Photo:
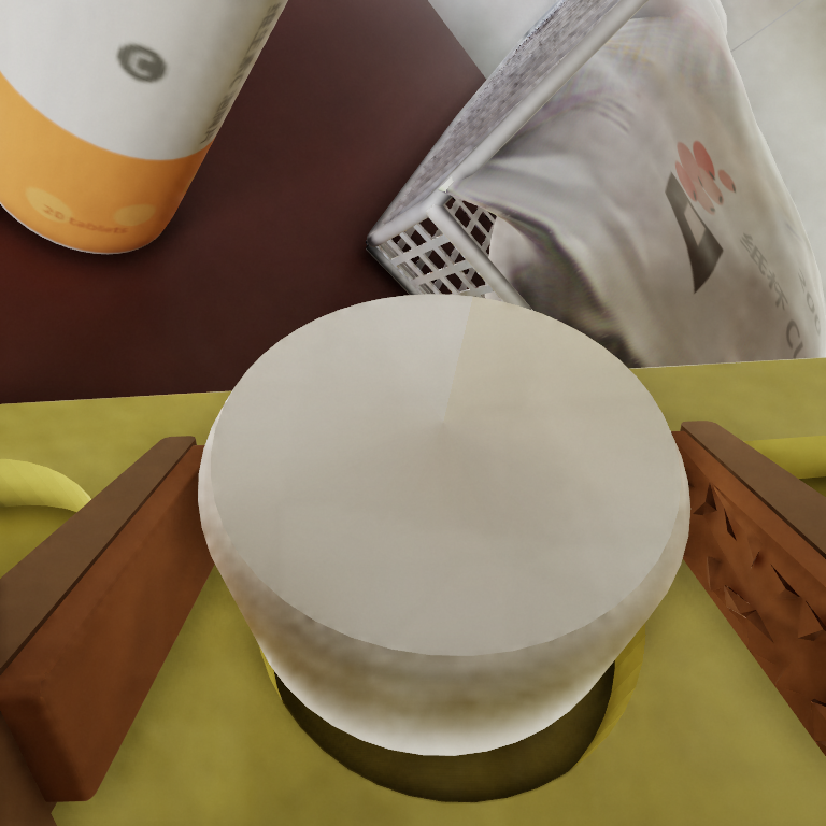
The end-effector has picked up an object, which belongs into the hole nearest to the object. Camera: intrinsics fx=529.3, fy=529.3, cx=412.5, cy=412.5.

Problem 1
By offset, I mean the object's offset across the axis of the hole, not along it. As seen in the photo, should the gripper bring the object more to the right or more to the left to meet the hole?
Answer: It should bring it more to the right.
